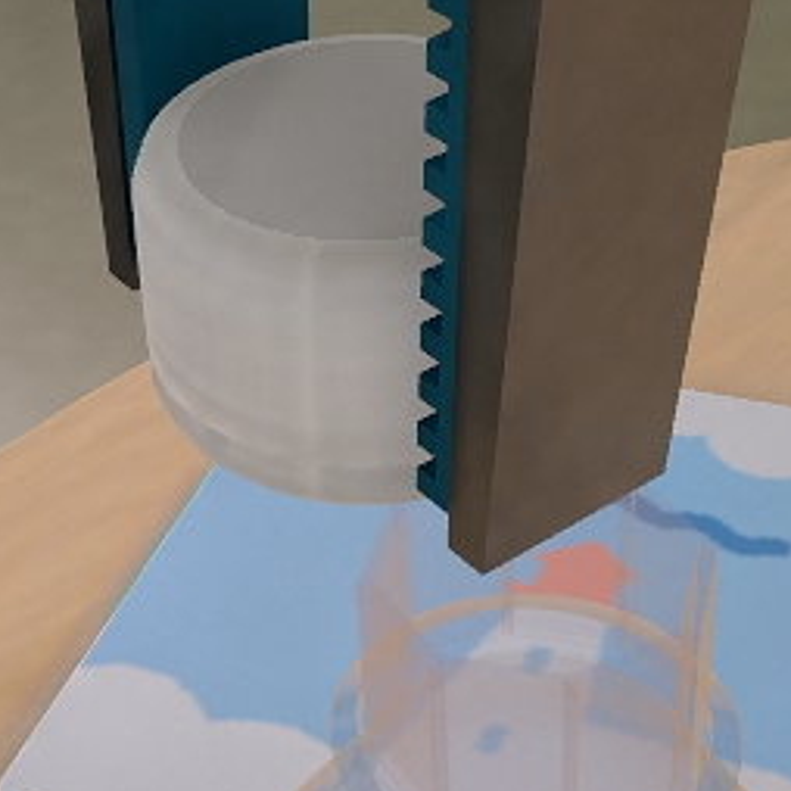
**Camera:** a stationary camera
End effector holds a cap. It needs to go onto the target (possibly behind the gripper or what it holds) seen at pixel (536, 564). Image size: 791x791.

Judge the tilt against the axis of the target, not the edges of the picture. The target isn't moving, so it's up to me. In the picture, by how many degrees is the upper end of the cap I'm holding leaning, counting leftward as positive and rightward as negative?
-2.2°
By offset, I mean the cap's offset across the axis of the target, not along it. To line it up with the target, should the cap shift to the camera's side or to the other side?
the camera's side
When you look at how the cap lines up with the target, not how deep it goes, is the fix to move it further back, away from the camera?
No
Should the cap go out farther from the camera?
No
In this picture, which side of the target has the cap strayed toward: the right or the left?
It has strayed toward the left.
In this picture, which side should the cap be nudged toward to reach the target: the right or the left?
It should be nudged toward the right.
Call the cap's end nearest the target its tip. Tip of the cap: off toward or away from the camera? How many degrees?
Away, 5.1°
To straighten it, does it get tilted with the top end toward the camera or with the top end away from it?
Top away
